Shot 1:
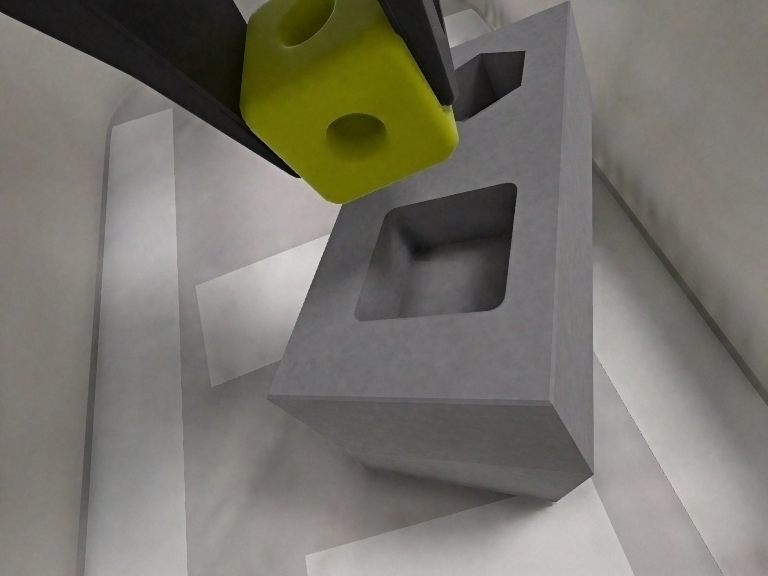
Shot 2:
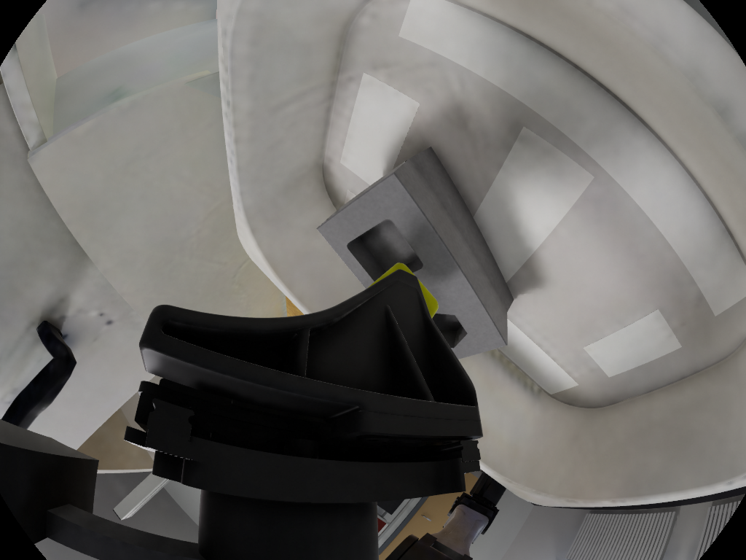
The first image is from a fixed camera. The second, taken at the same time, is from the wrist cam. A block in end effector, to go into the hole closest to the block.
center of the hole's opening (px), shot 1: [434, 250]
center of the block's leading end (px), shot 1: [389, 135]
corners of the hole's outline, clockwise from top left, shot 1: [386, 209], [518, 179], [503, 309], [350, 322]
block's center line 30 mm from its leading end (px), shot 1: [314, 31]
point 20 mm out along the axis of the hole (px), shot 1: [395, 190]
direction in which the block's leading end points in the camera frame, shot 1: [0.47, 0.39, 0.79]
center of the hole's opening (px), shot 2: [384, 255]
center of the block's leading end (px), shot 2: [403, 296]
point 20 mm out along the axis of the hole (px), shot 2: [373, 273]
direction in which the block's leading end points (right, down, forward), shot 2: [0.49, -0.40, 0.77]
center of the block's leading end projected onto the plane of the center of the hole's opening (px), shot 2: [411, 276]
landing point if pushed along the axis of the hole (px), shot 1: [425, 195]

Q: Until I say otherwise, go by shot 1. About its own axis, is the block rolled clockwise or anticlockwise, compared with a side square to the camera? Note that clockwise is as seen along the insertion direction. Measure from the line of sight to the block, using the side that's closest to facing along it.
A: clockwise

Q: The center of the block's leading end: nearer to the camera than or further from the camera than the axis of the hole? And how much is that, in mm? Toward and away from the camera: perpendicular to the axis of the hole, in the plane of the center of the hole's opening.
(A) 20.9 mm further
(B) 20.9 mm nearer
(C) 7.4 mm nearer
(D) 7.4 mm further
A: A

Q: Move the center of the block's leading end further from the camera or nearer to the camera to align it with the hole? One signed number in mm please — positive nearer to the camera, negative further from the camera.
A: 20.9

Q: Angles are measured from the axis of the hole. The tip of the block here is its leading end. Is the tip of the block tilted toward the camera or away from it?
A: away

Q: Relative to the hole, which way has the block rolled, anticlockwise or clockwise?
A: anticlockwise

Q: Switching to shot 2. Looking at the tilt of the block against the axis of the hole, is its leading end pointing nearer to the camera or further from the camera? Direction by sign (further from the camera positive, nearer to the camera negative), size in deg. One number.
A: 4

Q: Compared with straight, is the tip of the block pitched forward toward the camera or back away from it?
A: The tip is pitched back away from the camera.
